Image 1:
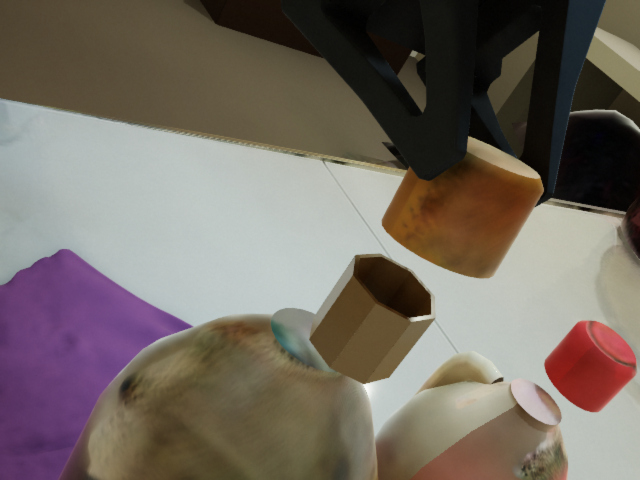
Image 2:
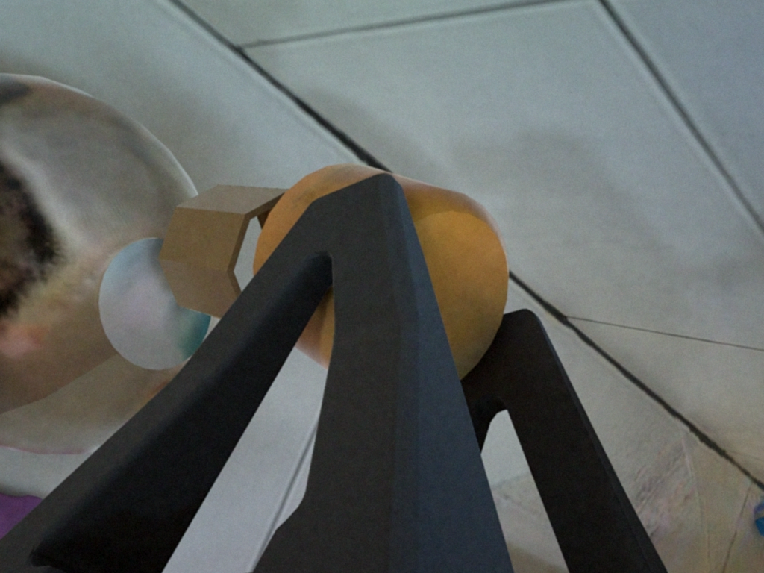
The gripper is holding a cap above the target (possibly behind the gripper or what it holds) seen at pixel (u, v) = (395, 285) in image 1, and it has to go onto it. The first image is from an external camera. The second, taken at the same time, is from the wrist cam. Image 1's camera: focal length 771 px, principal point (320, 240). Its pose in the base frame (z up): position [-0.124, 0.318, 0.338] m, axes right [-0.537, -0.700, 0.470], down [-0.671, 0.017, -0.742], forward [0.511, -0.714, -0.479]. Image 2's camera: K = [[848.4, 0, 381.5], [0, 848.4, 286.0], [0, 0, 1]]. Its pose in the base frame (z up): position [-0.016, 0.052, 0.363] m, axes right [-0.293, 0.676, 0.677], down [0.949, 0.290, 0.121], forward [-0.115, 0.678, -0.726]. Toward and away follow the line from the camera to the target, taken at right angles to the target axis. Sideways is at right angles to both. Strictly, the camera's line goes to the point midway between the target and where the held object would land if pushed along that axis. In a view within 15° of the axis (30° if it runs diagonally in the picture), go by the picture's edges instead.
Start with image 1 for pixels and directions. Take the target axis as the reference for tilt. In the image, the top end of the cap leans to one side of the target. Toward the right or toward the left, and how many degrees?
Toward the left, 9°
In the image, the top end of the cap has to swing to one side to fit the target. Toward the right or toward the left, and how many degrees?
Toward the right, 9°
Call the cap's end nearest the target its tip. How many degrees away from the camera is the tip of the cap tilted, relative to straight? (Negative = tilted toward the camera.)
-8°
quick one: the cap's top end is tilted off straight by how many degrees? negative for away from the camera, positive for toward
-8°
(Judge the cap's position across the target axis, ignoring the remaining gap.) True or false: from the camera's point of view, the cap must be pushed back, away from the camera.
False
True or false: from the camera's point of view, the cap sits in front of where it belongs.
False
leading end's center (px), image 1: (438, 245)
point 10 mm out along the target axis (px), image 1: (413, 260)
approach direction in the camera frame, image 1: [-0.47, 0.74, 0.48]
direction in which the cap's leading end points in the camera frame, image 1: [-0.38, 0.86, 0.33]
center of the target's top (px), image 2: (291, 265)
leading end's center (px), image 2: (339, 259)
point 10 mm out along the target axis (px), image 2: (324, 270)
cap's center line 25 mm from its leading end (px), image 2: (427, 305)
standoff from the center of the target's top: 16.9 mm
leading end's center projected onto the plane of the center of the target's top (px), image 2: (281, 251)
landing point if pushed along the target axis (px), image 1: (405, 289)
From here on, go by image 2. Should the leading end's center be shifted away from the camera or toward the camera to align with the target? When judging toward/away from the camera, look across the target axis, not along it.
away
